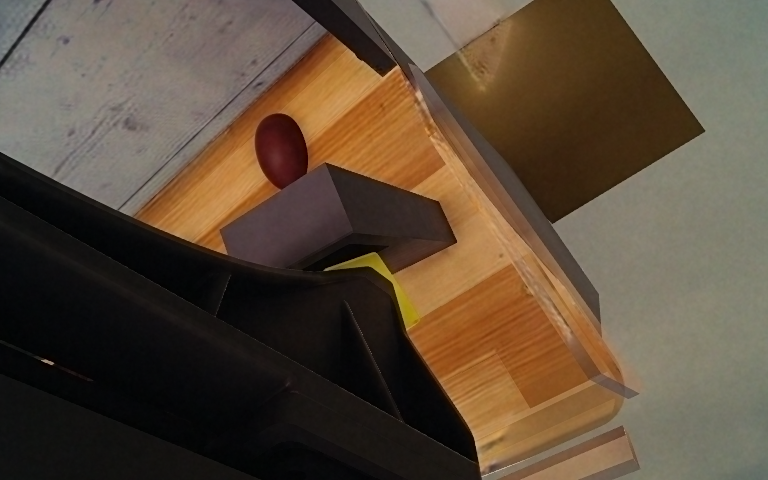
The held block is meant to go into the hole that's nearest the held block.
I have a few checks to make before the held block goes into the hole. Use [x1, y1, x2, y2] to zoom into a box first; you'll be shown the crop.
[170, 210, 410, 450]
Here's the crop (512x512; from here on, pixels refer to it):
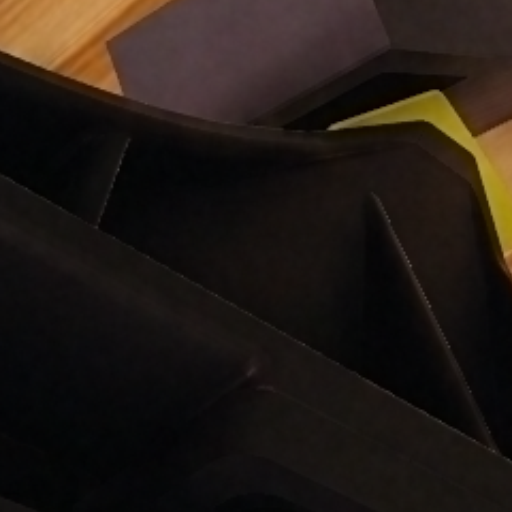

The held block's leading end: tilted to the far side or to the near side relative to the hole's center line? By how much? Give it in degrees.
3° to the far side

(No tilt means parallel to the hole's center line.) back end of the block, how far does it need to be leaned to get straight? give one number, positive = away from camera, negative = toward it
+3°

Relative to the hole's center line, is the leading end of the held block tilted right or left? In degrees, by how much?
10° left

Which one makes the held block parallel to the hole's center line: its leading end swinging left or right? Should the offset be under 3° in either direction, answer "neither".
right

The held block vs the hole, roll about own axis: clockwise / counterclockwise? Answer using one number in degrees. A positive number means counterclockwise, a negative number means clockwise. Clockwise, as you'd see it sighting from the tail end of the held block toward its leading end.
13

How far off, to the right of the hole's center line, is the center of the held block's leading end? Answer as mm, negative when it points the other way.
-4.9

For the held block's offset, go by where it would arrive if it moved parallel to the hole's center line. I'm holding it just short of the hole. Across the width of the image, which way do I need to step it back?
To the right.
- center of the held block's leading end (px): x=336, y=148
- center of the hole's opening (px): x=354, y=114
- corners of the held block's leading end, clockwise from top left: x=226, y=214, x=328, y=117, x=440, y=85, x=342, y=173
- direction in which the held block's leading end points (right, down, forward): [-0.54, -0.81, 0.23]
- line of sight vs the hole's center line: 78°
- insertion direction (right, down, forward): [-0.38, -0.90, 0.21]
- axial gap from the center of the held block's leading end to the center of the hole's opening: 4.2 mm
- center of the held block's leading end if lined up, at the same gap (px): x=363, y=137
